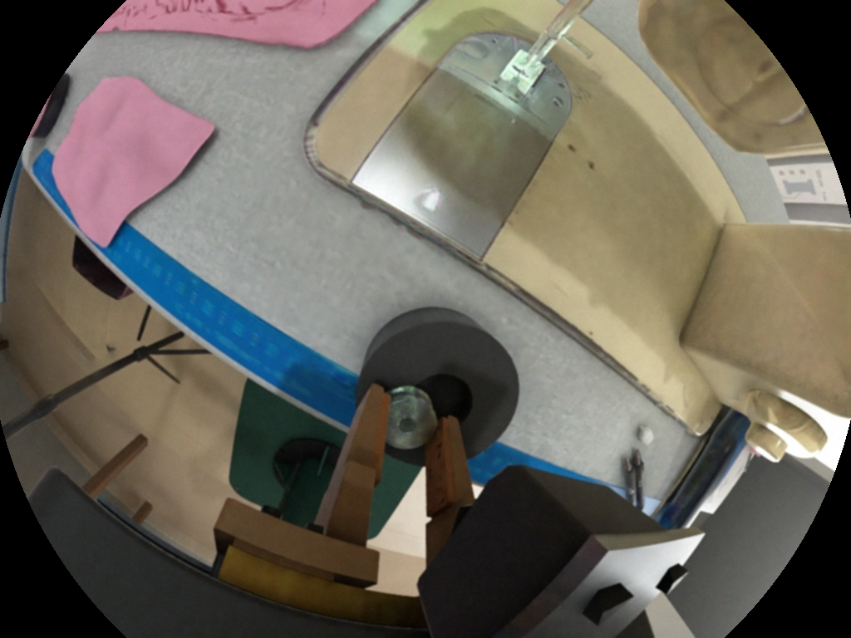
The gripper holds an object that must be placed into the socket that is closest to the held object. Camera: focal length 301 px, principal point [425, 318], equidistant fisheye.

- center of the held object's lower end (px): [404, 410]
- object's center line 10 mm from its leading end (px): [407, 424]
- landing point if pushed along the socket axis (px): [404, 408]
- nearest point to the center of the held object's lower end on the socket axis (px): [441, 406]
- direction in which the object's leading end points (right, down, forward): [-0.14, -0.21, 0.97]
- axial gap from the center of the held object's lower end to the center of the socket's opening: 2 mm
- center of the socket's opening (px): [440, 404]
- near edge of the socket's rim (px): [435, 374]
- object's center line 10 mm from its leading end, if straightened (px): [405, 424]
